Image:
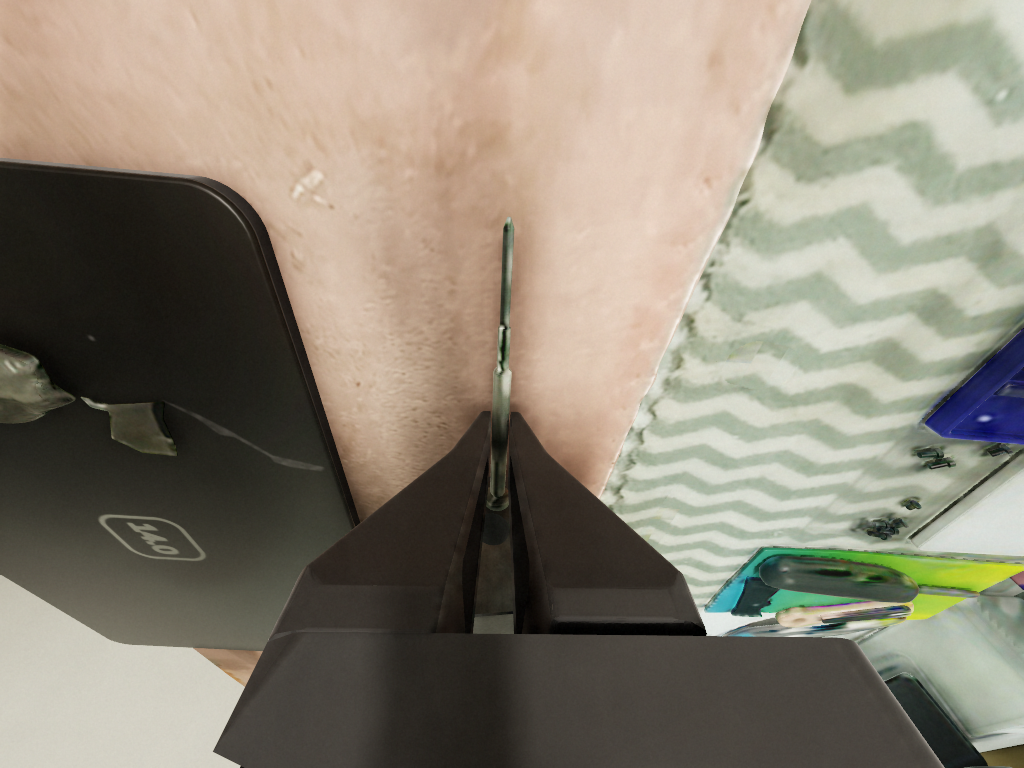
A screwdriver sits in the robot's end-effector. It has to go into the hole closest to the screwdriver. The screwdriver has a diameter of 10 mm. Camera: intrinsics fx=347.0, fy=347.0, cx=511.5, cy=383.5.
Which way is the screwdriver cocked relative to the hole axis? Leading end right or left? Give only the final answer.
Right
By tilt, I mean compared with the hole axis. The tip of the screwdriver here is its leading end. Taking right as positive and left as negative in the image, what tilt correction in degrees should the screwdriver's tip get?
-9.4°
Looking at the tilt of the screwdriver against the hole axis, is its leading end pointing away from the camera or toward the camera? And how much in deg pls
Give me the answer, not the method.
Toward, 3.6°
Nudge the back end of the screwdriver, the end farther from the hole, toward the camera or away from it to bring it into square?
Toward the camera
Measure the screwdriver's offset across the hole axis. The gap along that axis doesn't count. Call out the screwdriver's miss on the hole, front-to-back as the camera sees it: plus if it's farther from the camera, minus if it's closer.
+10.1 mm
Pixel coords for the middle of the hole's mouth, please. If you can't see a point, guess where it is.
(492, 528)
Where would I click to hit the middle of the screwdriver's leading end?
(497, 501)
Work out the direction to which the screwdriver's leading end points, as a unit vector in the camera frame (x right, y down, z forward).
[-0.05, 0.86, 0.52]
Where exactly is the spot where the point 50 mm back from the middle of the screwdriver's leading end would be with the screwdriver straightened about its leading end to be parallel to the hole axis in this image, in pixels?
(524, 407)
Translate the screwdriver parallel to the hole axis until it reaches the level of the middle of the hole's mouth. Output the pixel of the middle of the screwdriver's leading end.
(495, 505)
